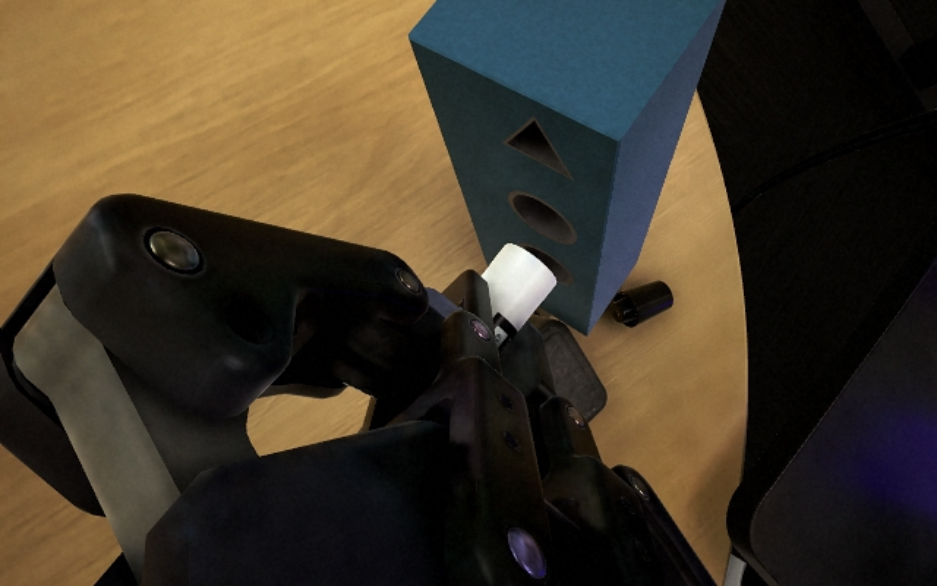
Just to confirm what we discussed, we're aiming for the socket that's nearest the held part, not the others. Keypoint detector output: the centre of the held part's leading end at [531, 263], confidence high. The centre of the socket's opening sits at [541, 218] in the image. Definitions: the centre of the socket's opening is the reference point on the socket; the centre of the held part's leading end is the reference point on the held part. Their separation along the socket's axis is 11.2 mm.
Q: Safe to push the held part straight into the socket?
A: No. Tilt the held part's tail end 3° right and 2° towards the camera, pivoting on its leading end. Shift the held part 5.0 mm left and 4.2 mm towards the camera. Then push it straight in.
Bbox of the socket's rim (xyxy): [512, 194, 572, 240]
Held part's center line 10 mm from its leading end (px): [509, 290]
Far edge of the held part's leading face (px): [526, 269]
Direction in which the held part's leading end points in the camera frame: [0.62, -0.77, 0.13]
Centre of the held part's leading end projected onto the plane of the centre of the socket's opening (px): [553, 232]
